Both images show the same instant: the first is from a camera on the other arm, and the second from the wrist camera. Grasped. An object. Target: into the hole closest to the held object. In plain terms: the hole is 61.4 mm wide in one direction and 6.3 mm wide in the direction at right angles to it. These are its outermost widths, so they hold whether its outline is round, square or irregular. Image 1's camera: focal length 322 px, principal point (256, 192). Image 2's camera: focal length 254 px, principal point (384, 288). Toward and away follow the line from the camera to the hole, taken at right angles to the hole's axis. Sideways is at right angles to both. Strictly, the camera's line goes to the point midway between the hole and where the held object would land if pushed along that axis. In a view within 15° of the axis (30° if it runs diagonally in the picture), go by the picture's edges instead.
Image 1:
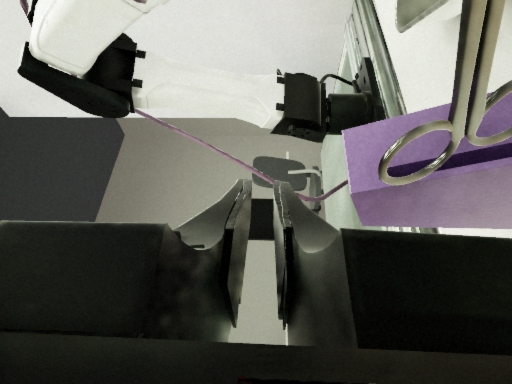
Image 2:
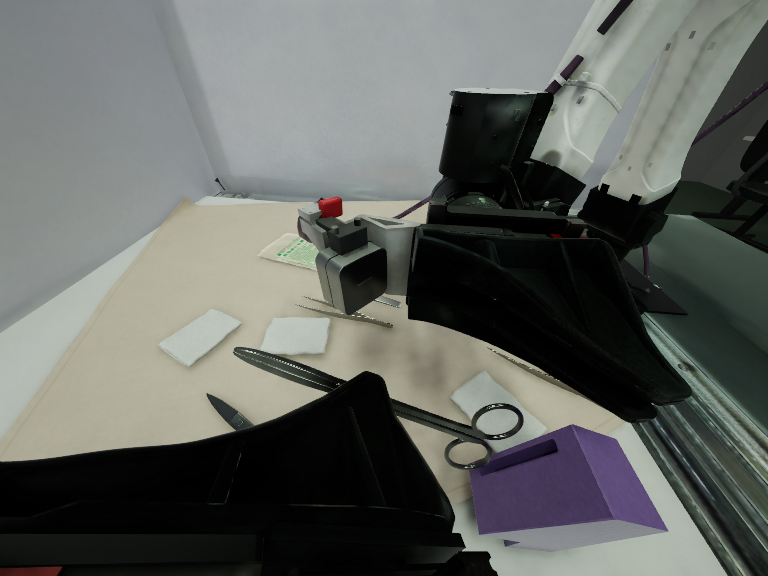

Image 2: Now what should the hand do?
Tilt the object's back end 3° toward the bottom of the picture, pivoting on its leading end. Turn it 18° clockwise, as seen from its back end. Shift the object 5.4 mm toward the bottom of the picture. Then slide it straight in.
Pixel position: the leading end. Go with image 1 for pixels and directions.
(459, 158)
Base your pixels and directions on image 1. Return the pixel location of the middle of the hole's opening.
(460, 159)
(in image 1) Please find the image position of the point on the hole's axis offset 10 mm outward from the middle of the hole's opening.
(462, 144)
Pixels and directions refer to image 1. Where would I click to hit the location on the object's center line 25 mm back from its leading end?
(466, 114)
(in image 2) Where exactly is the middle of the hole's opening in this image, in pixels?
(513, 459)
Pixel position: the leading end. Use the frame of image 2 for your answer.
(502, 445)
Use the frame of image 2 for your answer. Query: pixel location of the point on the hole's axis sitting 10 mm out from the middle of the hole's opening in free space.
(500, 455)
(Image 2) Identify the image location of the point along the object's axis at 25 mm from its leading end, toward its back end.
(467, 433)
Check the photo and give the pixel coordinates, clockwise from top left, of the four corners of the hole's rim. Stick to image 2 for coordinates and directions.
(478, 465), (553, 438), (559, 451), (480, 476)
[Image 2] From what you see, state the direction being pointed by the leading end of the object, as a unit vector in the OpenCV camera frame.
[0.89, 0.41, 0.19]
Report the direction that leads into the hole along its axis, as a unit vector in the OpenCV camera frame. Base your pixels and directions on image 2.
[0.90, 0.37, 0.23]
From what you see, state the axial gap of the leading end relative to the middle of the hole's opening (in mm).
8.7
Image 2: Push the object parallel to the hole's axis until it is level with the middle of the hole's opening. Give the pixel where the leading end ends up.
(513, 449)
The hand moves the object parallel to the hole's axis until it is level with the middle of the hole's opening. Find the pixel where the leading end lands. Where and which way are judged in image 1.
(457, 171)
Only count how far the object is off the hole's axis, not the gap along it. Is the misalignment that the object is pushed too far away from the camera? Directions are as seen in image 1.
No
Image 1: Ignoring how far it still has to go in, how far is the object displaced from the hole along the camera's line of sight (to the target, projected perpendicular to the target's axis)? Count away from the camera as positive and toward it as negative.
-5.4 mm
